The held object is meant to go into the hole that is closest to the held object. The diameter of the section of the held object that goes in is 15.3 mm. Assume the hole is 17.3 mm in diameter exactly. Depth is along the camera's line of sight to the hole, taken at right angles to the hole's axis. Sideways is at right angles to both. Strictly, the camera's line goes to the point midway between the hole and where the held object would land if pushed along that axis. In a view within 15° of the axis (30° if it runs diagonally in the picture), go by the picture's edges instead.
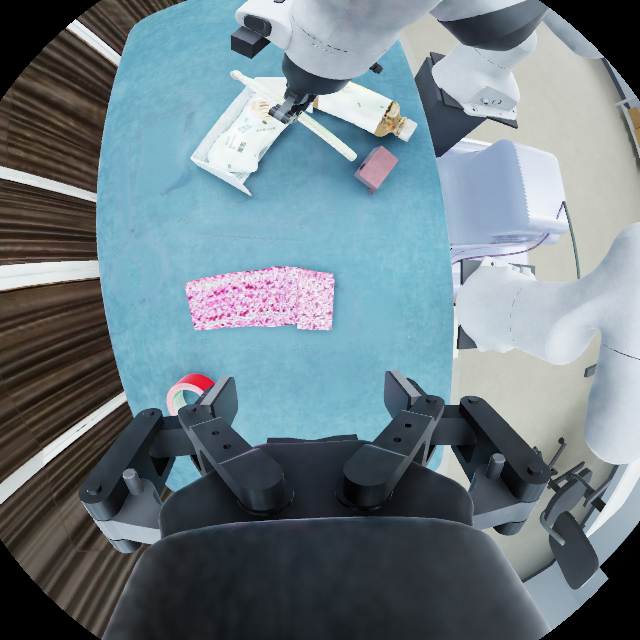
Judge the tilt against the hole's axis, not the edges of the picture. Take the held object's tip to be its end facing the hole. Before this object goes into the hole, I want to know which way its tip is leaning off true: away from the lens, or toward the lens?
Away from the lens

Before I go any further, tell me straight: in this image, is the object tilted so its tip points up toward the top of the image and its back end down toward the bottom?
No
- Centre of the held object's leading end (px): (354, 158)
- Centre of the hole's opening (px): (361, 167)
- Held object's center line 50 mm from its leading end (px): (330, 138)
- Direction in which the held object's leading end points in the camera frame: [0.76, 0.42, 0.49]
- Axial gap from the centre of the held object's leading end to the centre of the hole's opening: 17.4 mm
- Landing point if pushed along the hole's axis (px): (362, 164)
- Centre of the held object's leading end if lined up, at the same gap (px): (353, 160)
